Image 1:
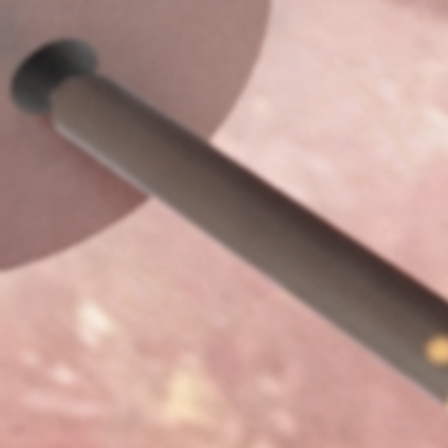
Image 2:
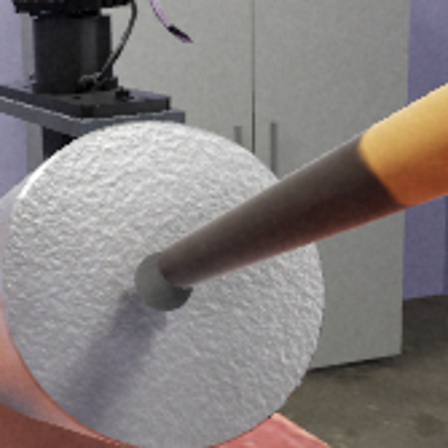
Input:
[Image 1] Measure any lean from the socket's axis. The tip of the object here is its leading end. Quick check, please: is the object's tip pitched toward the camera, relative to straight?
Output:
No
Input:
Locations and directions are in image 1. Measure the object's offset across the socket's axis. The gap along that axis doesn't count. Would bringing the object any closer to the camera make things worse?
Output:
Yes
